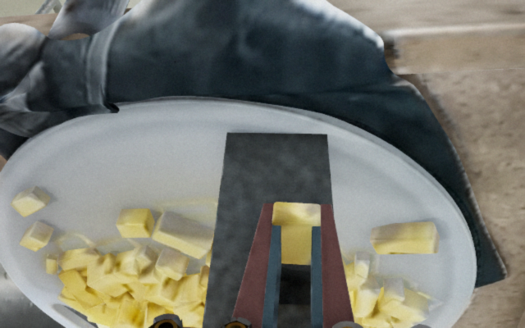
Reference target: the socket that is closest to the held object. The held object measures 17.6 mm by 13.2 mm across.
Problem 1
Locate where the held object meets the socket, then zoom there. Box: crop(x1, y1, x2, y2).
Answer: crop(220, 168, 380, 328)
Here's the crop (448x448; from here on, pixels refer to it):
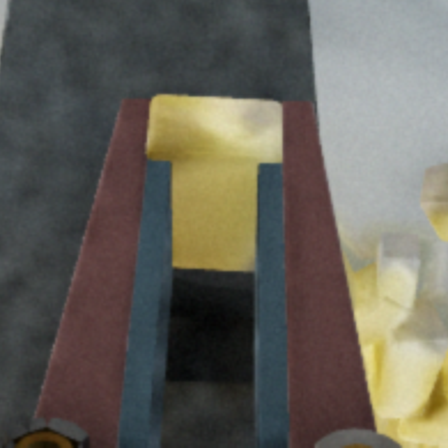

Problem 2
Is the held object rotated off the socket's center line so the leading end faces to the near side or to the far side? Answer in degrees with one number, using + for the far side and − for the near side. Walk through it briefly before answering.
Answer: If it were straight, the held object would be seen about 36° from end-on
It's seen about 50° from end-on
Its rear end leans 50 - 36 = 14° to the far side, so its leading end points to the near side
=> -14

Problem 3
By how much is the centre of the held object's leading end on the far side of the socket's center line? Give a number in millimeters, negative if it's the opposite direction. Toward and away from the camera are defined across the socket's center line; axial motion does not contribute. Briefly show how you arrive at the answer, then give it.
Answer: Leading end at (210, 239), socket at (204, 324)
Gap along the axis ≈ 6.3 mm
Pushed straight in, it lands at (208, 266)
Its miss has a component of 57.4 px to the far side
Scale that way ≈ 6.15 px/mm
Offset = 57.4 / 6.15 = 9.3 mm
=> 9.3

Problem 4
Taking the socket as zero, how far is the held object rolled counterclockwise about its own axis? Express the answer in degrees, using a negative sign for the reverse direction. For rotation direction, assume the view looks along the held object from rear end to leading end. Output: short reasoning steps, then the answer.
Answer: Across its leading end, its midline runs from (145, 236) to (274, 243)
Matched to the socket, that would run from (145, 238) to (274, 241)
So it's rolled about 3° clockwise
=> -3
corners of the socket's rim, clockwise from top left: (125, 268), (283, 271), (289, 384), (121, 379)
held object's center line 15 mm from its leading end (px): (214, 151)
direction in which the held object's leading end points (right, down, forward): [-0.01, 0.86, 0.51]
